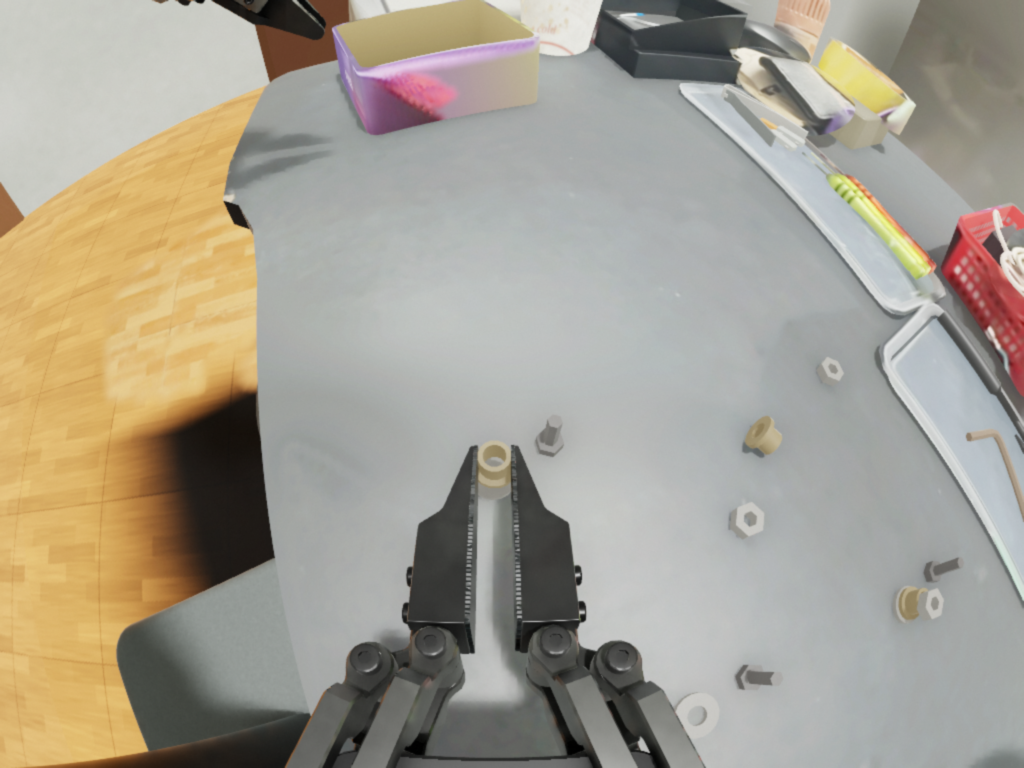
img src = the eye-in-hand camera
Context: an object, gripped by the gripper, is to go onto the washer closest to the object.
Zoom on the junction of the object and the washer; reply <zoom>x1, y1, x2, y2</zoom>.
<zoom>440, 450, 540, 550</zoom>
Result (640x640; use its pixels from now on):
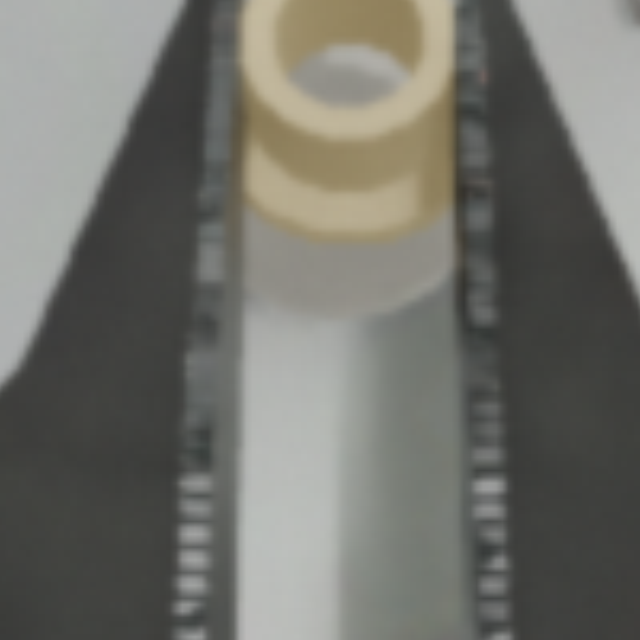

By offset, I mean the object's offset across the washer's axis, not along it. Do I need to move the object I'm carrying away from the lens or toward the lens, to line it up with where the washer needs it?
I need to move it away from the lens.

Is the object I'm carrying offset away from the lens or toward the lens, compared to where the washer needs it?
It's offset toward the lens.

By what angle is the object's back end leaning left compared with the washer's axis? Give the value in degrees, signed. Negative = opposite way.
0
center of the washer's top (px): [338, 164]
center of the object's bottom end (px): [349, 111]
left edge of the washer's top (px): [185, 164]
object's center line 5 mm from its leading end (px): [349, 71]
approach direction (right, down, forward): [-0.03, 0.50, 0.86]
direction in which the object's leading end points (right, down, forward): [-0.03, 0.53, 0.85]
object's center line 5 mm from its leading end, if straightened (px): [349, 73]
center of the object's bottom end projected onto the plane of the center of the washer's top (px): [349, 204]
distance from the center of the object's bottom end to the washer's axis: 2.3 mm
